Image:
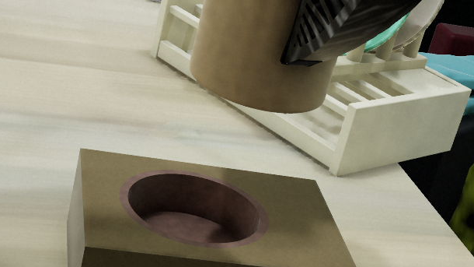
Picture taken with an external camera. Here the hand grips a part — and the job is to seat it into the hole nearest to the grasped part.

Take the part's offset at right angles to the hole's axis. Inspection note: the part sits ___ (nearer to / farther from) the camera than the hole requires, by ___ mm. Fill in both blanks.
Farther from, 3.5 mm
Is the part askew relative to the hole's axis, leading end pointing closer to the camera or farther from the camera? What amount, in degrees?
Farther, 1°
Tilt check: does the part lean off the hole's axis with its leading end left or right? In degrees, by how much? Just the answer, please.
Left, 1°
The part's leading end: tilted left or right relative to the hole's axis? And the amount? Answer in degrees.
Left, 1°
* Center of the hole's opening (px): [194, 206]
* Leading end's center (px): [256, 81]
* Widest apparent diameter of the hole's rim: 135 px
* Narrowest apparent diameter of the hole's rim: 63 px
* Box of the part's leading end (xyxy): [188, 52, 324, 114]
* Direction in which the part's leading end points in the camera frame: [-0.23, 0.86, 0.45]
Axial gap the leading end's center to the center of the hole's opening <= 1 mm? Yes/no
No
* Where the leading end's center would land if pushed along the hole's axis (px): [223, 210]
